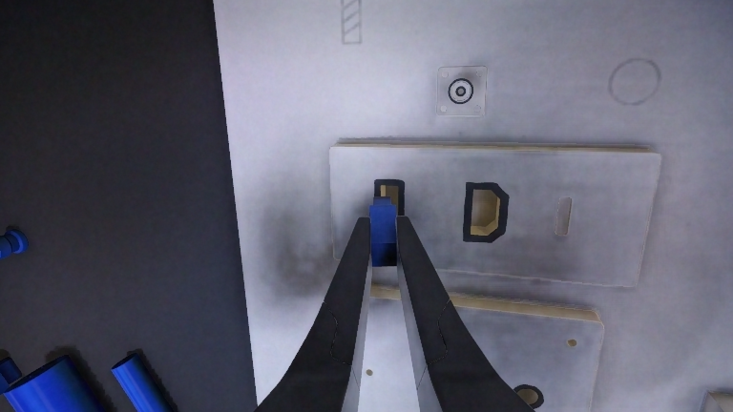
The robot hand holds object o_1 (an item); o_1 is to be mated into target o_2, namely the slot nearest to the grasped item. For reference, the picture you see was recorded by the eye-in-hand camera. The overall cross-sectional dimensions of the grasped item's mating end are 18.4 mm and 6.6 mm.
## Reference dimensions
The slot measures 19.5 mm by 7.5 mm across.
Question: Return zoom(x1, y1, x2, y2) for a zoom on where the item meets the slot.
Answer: zoom(300, 160, 420, 280)
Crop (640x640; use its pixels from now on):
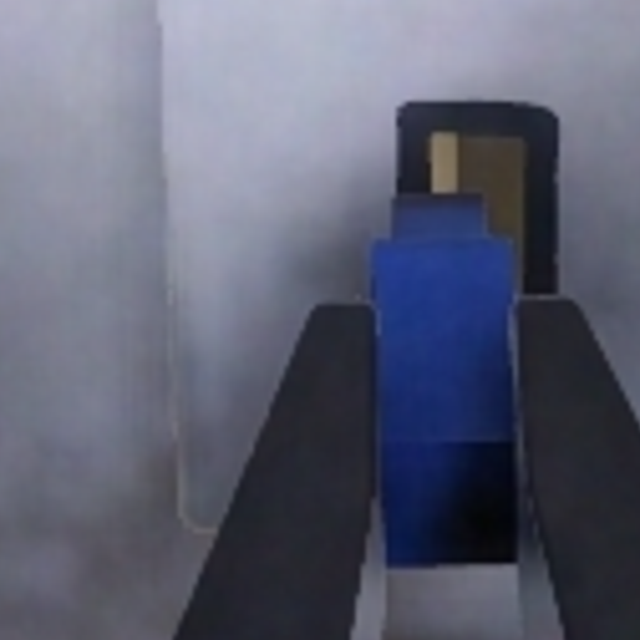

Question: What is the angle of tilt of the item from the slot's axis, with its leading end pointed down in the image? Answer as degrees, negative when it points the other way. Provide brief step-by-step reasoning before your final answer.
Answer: Leading end at (440, 301)
20 mm back along its center line: (448, 454)
If it were straight, that would be at (380, 392)
The difference has a component of 61.2 px down in the image
At about 14.2 px/mm, that's 61.2 / 14.2 = 4.3 mm
Its tail end leans asin(4.3 / 20) = 12° that way, so its leading end points up in the image
Final answer: -12

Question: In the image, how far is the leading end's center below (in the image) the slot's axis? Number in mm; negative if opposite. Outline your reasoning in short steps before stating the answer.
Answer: Leading end at (440, 301), slot at (476, 259)
Gap along the axis ≈ 3.3 mm
Pushed straight in, it lands at (449, 288)
Its miss has a component of 30.8 px down in the image
Scale that way ≈ 12.59 px/mm
Offset = 30.8 / 12.59 = 2.4 mm
Final answer: 2.4

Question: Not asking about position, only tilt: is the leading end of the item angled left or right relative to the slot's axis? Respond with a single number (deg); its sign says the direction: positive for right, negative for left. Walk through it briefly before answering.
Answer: Leading end at (440, 301)
20 mm back along its center line: (448, 454)
If it were straight, that would be at (380, 392)
The difference has a component of 66.4 px right
At about 14.9 px/mm, that's 66.4 / 14.9 = 4.5 mm
Its tail end leans asin(4.5 / 20) = 13° that way, so its leading end points left
Final answer: -13

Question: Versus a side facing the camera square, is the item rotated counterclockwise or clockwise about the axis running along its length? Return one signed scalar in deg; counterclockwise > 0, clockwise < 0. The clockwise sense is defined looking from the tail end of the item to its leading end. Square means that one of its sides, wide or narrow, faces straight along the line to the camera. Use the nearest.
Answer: -2

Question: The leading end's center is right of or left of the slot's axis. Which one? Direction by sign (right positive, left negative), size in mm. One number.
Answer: -2.0

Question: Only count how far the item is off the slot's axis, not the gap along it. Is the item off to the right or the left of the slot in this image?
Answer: The left

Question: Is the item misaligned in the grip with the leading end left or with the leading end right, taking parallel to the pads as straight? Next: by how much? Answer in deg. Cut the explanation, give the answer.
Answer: 0°

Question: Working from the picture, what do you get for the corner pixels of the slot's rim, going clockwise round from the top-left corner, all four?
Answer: (427, 132), (526, 136), (523, 384), (427, 377)

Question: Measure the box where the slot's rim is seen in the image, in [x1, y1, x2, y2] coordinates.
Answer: [427, 132, 526, 384]

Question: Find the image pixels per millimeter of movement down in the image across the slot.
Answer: 12.7

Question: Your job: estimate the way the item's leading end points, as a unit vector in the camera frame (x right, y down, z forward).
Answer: [0.01, -0.48, 0.88]

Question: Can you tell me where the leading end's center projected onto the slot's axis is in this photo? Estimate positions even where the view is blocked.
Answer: (467, 272)
